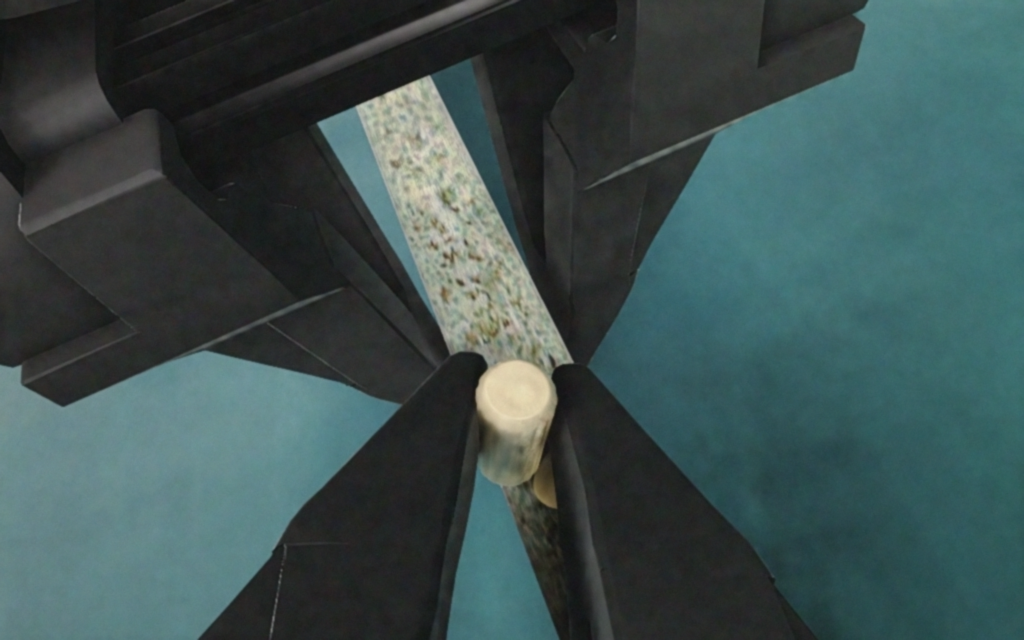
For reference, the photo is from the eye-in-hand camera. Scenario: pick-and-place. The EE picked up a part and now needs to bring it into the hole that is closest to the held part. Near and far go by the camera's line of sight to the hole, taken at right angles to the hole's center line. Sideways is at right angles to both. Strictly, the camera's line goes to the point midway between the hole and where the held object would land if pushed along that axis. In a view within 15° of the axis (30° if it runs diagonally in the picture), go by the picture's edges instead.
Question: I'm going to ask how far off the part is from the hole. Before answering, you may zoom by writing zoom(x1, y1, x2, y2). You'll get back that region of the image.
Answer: zoom(340, 190, 670, 520)
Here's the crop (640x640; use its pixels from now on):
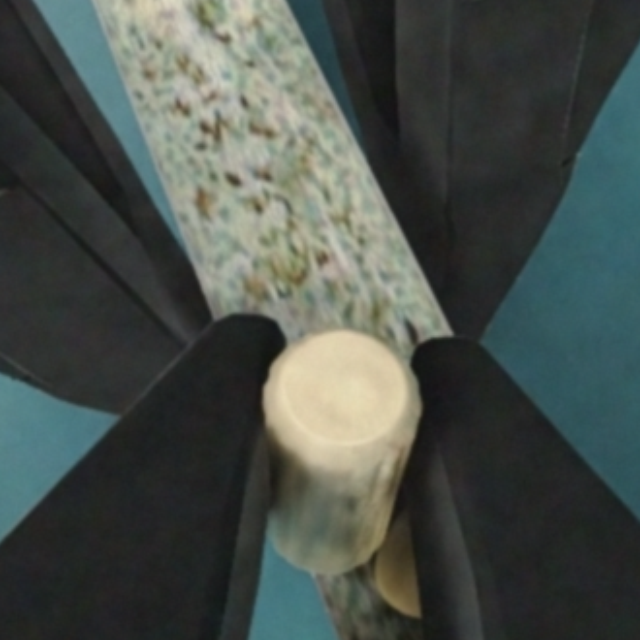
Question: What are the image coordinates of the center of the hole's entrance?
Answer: [433, 555]
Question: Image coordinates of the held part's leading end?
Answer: [323, 522]
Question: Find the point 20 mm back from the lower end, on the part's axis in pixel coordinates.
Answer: [339, 417]
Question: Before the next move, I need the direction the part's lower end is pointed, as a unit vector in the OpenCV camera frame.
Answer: [-0.05, 0.44, 0.89]
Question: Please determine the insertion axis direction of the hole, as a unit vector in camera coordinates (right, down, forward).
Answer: [0.19, 0.53, 0.83]
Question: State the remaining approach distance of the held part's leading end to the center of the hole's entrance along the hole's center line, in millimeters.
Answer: 4 mm
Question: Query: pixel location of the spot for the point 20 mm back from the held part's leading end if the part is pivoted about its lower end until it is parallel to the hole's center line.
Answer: [247, 381]
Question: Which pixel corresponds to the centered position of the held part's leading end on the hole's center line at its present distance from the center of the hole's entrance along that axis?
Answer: [425, 534]
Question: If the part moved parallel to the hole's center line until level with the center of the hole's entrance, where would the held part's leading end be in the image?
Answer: [335, 543]
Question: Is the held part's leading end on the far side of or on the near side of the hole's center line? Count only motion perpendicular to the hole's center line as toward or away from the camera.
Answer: Far side
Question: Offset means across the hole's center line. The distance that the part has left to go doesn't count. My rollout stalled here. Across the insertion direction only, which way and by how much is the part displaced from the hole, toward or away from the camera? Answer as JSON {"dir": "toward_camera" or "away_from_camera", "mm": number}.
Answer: {"dir": "away_from_camera", "mm": 4}
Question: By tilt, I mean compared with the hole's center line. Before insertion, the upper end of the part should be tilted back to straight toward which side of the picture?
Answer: Left
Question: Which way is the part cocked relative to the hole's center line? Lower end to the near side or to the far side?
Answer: Far side
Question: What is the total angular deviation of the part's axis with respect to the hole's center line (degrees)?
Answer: 15°
